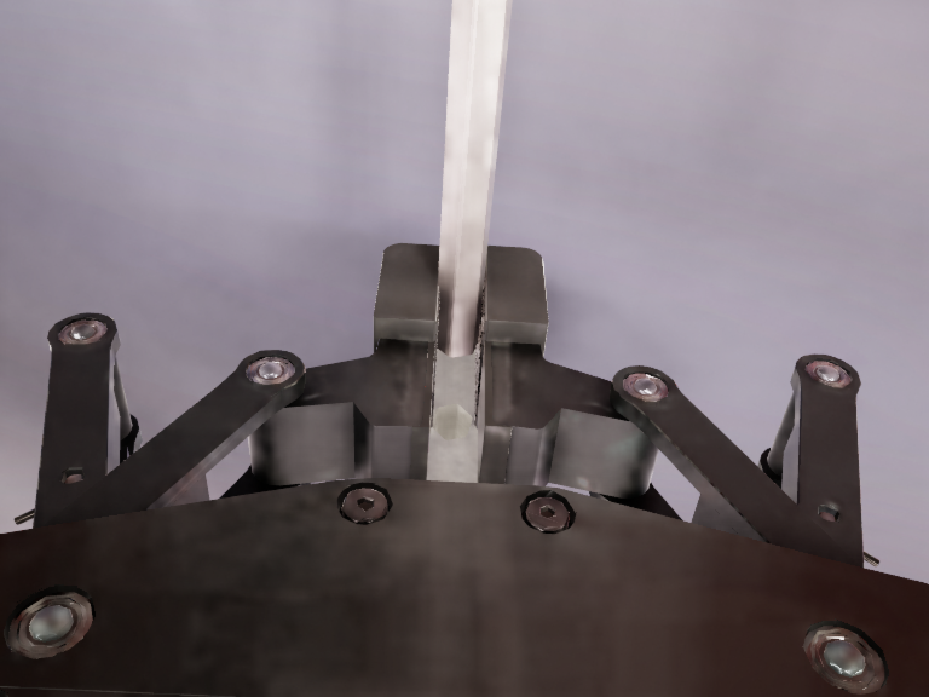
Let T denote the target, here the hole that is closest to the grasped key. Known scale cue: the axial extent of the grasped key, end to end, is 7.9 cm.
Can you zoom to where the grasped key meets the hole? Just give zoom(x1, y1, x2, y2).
zoom(280, 160, 760, 640)
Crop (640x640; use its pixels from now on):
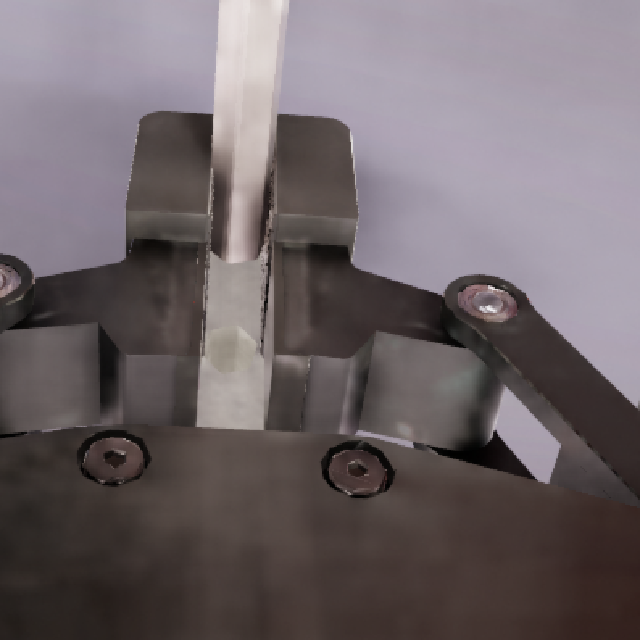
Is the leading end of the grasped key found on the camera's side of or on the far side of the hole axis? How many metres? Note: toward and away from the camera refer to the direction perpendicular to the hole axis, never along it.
0.0039 m to the camera's side
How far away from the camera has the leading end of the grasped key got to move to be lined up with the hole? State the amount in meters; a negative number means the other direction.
0.0039
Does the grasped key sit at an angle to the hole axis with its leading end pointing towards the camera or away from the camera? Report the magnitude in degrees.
15.9 degrees towards
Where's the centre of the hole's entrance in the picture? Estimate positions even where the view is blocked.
[229, 349]
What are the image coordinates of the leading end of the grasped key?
[235, 245]
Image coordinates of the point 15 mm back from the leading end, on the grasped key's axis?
[244, 132]
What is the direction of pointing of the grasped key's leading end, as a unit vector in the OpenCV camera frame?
[-0.06, 0.71, 0.70]
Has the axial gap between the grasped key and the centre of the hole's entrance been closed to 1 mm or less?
No
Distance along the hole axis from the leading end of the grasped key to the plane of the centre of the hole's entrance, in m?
0.0341 m
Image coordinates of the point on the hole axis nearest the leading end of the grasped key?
[241, 213]
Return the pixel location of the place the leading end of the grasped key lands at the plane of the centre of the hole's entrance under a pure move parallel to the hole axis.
[225, 376]
